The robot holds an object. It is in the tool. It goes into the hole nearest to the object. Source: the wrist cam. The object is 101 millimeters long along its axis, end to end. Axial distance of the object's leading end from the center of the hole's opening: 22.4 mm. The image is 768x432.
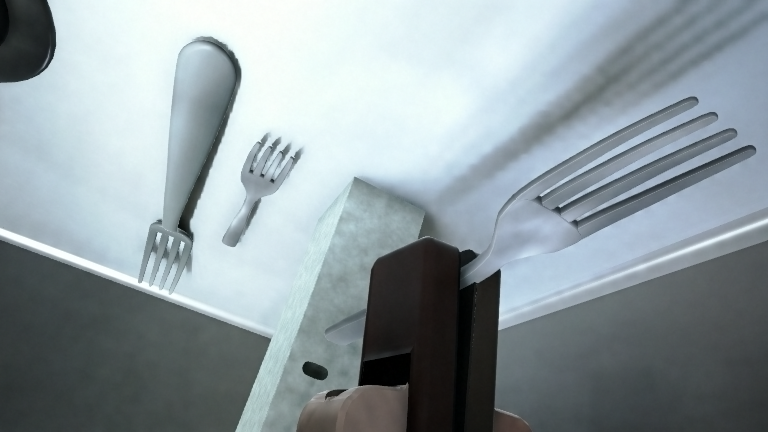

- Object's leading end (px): (333, 338)
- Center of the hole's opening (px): (315, 371)
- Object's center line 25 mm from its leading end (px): (385, 311)
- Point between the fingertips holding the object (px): (440, 259)
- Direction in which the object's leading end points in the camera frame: [-0.53, 0.40, 0.74]
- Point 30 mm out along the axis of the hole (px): (352, 354)
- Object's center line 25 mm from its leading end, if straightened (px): (371, 317)
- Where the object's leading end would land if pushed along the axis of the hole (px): (307, 352)
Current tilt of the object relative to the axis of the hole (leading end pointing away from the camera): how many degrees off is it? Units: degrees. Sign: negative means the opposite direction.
-9
